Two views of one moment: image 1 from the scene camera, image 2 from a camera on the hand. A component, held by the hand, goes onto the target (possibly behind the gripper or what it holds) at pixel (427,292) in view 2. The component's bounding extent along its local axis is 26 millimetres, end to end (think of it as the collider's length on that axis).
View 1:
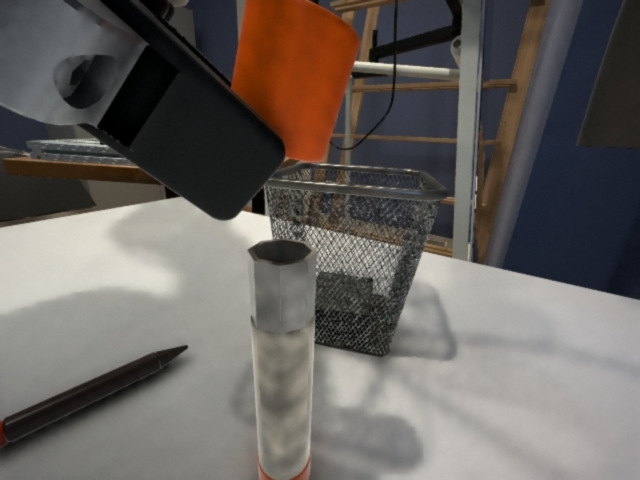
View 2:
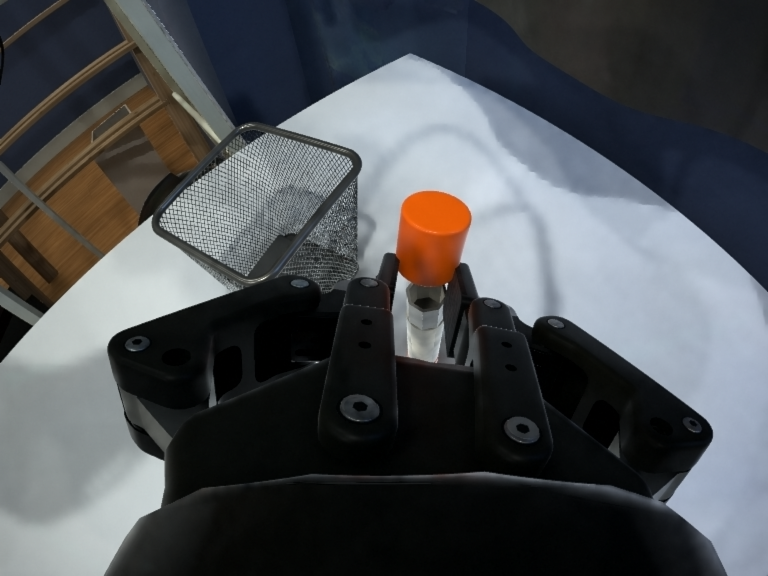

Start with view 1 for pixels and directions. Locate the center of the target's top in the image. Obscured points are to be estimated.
(282, 250)
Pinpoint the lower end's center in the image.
(275, 146)
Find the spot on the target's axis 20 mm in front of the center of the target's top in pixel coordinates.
(282, 177)
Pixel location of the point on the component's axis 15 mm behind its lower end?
(292, 79)
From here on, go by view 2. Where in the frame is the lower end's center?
(426, 264)
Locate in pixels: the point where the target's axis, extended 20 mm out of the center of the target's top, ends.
(427, 270)
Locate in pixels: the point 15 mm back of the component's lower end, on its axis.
(432, 235)
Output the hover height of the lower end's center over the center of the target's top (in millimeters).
27.4 mm
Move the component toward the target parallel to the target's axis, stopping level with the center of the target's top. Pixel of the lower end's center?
(425, 296)
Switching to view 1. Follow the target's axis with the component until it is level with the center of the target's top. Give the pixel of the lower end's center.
(276, 249)
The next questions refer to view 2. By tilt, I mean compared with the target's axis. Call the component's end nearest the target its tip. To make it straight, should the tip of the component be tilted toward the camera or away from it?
The tip should be tilted 14° away from the camera.
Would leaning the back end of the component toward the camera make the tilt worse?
No
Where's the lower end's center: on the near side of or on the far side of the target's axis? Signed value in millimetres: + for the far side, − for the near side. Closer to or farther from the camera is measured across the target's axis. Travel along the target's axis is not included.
-1.6
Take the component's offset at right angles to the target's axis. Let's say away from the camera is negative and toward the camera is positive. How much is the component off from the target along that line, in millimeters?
+1.6 mm
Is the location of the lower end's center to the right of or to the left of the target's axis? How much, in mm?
Left, 0.6 mm
